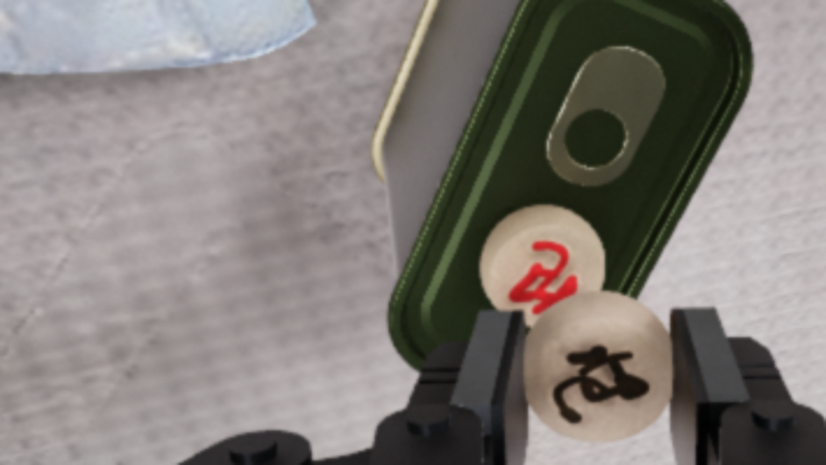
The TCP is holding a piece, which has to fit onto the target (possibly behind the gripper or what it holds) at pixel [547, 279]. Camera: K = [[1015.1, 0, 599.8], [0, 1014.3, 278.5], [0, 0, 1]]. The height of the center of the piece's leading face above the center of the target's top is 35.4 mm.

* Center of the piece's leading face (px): (597, 350)
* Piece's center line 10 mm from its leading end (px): (598, 385)
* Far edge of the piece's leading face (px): (618, 406)
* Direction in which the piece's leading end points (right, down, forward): [-0.02, -0.49, 0.87]
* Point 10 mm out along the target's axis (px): (557, 306)
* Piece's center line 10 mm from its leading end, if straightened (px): (612, 386)
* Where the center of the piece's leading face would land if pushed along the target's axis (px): (556, 247)
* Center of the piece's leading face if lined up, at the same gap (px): (587, 385)
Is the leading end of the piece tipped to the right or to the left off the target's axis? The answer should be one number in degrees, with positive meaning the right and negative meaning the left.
11
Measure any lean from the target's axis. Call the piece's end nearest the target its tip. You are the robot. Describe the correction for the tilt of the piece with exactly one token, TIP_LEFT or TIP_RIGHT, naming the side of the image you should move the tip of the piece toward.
TIP_LEFT
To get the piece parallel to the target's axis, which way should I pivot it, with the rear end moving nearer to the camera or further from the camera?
Further
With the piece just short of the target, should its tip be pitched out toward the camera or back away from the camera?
Out toward the camera
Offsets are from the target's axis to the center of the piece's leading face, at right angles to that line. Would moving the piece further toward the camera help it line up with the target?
No
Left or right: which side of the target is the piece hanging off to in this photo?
right
